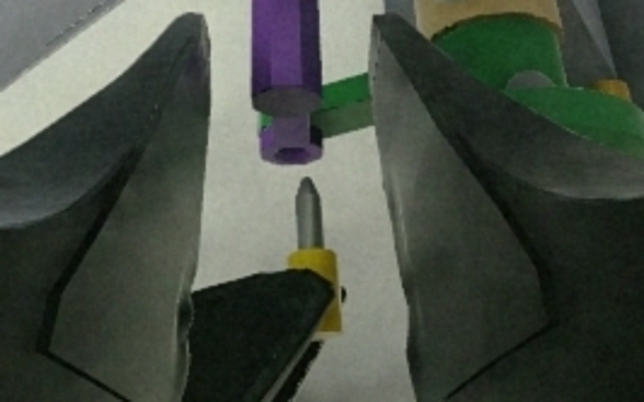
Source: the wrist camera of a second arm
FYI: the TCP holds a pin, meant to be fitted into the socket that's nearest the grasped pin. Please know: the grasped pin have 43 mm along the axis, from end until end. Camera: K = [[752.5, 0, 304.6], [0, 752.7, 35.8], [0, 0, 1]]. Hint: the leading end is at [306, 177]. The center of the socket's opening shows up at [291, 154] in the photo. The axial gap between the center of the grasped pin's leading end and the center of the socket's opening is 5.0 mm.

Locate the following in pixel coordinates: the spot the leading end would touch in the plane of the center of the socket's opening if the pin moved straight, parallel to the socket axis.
[305, 161]
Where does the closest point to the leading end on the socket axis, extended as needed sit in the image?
[292, 171]
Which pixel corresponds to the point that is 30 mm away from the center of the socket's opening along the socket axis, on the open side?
[295, 260]
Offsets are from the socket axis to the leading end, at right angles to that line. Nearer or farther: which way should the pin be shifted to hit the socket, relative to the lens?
Nearer
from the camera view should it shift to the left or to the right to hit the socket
to the left
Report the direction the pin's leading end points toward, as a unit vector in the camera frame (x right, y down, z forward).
[-0.07, -0.86, 0.51]
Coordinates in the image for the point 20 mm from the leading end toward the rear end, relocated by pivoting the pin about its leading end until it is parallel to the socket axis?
[309, 247]
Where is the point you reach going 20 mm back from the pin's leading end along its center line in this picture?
[311, 247]
